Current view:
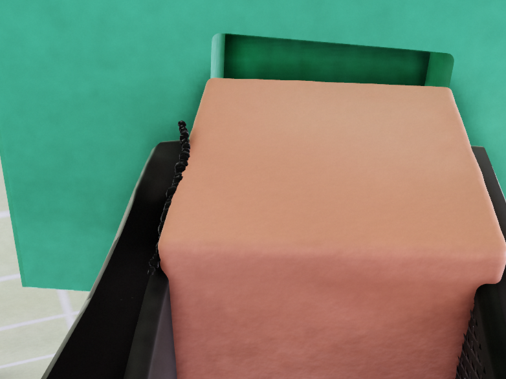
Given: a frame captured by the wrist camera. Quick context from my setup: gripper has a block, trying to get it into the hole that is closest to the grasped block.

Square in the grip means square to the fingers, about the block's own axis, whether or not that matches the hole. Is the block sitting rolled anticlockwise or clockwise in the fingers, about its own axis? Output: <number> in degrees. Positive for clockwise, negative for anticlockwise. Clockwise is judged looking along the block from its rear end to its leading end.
0
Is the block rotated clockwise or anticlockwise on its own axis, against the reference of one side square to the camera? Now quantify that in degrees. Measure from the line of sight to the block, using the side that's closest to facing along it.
3 deg clockwise
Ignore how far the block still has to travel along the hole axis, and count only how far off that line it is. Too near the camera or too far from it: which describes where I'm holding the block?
Too far from it.
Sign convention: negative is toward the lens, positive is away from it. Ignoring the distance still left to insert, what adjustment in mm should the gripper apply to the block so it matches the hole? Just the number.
-2.1
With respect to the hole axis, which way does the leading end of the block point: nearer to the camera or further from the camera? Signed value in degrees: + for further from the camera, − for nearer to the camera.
-6
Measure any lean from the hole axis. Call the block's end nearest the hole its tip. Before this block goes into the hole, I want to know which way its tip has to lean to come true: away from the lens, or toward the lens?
Away from the lens
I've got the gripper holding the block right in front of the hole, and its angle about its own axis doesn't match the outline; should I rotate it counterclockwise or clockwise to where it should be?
Rotate it 3° clockwise.
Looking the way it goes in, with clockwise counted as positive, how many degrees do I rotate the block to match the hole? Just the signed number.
+3
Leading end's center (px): (323, 185)
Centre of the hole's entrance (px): (321, 154)
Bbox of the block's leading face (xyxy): [203, 75, 454, 272]
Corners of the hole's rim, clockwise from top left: (209, 30), (456, 53), (414, 256), (206, 240)
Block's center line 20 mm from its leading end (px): (323, 275)
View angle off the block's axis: 35 deg
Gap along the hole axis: 6.2 mm
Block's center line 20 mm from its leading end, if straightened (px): (324, 263)
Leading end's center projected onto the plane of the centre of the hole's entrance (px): (322, 166)
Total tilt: 6 deg
